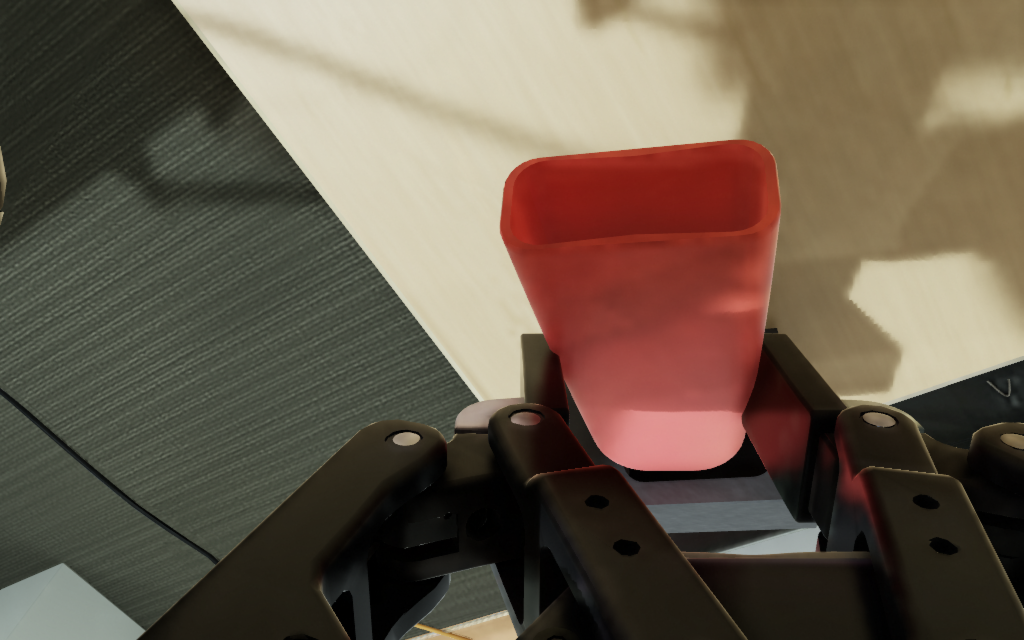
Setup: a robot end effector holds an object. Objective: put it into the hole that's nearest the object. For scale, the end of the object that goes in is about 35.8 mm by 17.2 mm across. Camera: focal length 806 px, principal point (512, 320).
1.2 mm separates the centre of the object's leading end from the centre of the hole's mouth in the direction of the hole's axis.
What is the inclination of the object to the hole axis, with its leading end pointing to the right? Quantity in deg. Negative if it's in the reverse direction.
-1
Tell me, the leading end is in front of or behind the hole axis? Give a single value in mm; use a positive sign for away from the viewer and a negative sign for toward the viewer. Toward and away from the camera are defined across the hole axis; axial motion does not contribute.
0
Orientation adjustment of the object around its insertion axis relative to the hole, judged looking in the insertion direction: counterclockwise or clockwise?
counterclockwise
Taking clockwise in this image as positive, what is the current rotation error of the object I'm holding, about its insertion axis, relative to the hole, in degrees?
+2°
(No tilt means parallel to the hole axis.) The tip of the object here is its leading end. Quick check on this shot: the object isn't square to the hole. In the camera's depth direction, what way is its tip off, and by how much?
Away from the camera, 4°
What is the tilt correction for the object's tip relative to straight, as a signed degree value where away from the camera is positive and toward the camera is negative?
-4°
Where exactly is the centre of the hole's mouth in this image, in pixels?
(695, 444)
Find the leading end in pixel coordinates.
(671, 445)
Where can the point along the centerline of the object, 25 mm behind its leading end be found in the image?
(665, 406)
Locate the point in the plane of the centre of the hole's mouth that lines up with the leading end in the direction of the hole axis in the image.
(671, 447)
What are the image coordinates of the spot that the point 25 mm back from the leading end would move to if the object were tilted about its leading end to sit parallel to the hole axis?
(662, 400)
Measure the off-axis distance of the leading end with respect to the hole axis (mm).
6
